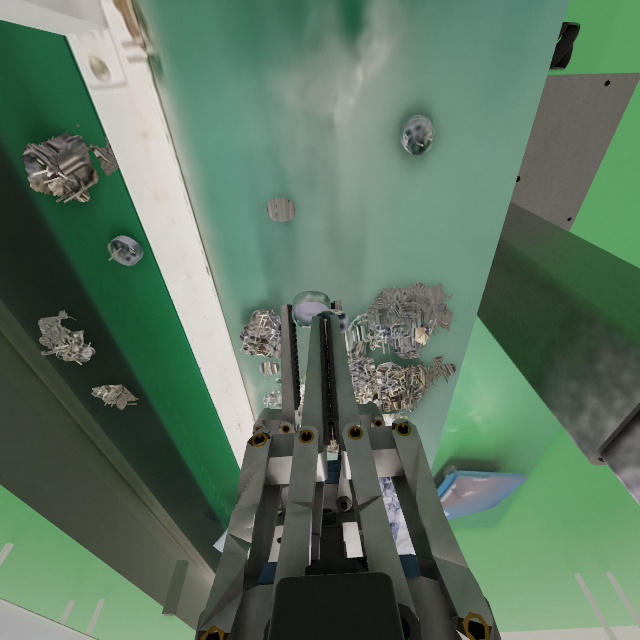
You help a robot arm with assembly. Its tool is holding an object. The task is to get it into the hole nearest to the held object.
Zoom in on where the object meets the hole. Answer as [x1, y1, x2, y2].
[270, 250, 390, 370]
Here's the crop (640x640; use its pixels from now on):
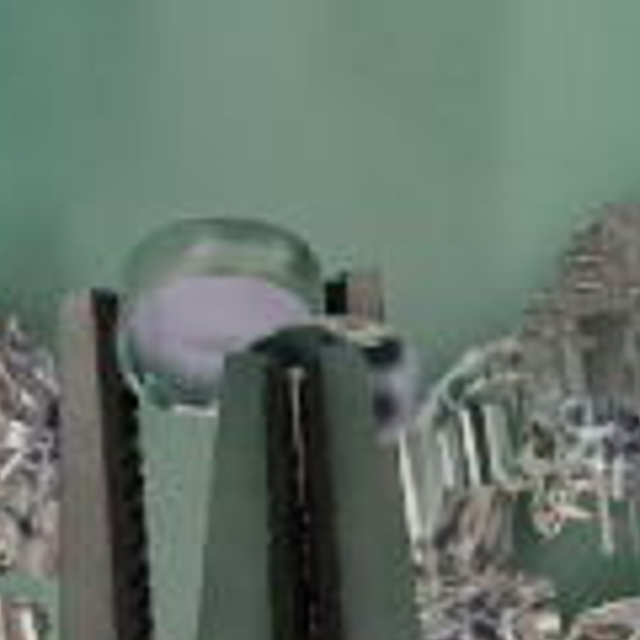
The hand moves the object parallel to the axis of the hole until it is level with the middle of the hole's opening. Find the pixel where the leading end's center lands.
[324, 353]
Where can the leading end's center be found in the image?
[327, 385]
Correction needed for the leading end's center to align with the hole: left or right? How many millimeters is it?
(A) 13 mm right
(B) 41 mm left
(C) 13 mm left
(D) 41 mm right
C
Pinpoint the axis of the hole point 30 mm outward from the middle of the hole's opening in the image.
[223, 499]
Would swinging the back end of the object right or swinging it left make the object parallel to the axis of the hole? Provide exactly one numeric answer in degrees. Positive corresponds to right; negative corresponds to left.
1
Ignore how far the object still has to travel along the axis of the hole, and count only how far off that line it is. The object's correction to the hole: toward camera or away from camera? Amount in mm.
Toward camera, 2 mm.
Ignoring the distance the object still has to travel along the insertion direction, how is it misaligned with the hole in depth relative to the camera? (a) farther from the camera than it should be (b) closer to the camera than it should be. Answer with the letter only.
a
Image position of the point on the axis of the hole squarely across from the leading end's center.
[222, 377]
